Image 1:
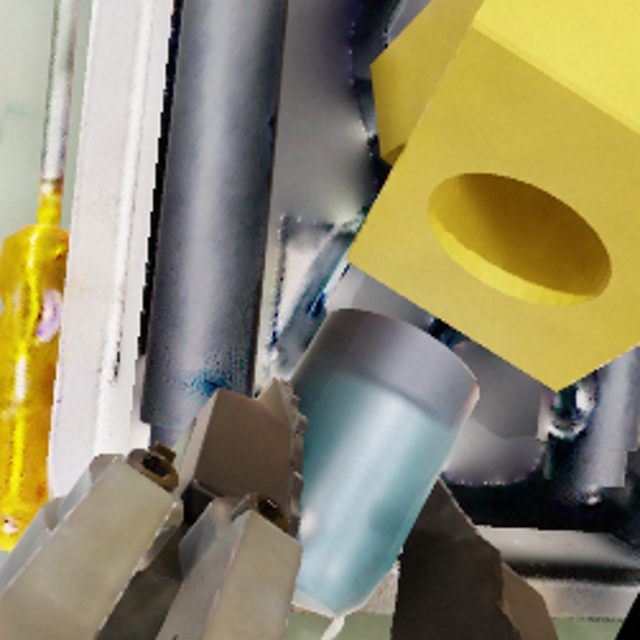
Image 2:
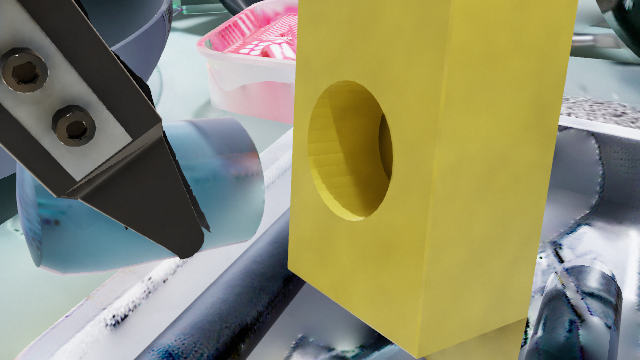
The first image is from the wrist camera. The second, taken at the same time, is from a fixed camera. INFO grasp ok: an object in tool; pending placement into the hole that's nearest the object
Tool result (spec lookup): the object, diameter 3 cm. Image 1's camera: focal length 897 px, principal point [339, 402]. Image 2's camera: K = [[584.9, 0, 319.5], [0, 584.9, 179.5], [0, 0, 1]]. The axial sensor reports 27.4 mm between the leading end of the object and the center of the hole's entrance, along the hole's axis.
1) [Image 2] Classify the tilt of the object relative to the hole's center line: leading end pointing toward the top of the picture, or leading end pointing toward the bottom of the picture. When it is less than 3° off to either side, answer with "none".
none

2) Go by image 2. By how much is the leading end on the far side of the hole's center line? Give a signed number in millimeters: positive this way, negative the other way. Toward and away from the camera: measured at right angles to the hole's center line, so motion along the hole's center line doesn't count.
8.4

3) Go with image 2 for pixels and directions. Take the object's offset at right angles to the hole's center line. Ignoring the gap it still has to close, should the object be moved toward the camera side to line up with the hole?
Yes

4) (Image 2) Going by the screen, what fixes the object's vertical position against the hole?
Bring it higher

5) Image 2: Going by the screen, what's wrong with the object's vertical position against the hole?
It's low
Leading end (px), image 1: [402, 357]
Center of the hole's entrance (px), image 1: [515, 244]
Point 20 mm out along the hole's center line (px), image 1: [466, 333]
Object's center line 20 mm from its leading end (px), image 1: [348, 454]
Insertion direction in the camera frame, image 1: [0.48, -0.82, 0.31]
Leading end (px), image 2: [234, 179]
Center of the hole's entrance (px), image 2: [346, 151]
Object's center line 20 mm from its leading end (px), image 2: [151, 192]
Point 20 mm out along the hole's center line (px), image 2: [277, 158]
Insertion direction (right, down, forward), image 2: [0.82, -0.11, 0.56]
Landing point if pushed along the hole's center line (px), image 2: [328, 168]
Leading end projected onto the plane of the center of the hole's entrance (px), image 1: [471, 237]

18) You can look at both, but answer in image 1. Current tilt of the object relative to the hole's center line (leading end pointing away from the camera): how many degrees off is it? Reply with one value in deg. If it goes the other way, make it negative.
-1.3
